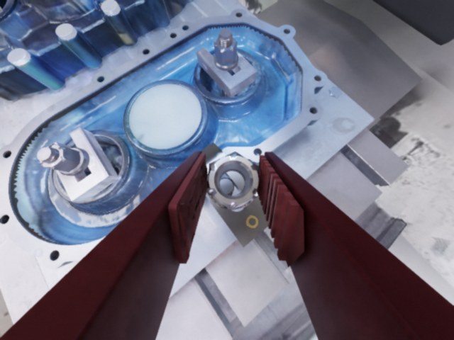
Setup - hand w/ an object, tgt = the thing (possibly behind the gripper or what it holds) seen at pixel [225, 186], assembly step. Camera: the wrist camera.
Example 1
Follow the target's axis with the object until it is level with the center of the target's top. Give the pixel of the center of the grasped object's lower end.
(231, 187)
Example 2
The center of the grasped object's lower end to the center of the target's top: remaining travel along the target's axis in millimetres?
Unclear when looking along the axis: about 16 to 28 mm. A side view would settle it.
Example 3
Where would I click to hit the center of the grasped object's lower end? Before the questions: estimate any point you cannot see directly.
(232, 183)
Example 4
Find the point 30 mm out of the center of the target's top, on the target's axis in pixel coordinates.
(224, 180)
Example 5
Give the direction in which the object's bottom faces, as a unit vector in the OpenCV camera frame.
[0.01, 0.16, 0.99]
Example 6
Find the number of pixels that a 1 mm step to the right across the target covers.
1.2
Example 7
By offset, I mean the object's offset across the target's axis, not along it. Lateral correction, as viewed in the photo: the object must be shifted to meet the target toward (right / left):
Left
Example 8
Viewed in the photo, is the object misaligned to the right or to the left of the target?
Right
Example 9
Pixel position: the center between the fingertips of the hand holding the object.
(232, 171)
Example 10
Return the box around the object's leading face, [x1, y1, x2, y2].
[206, 158, 257, 209]
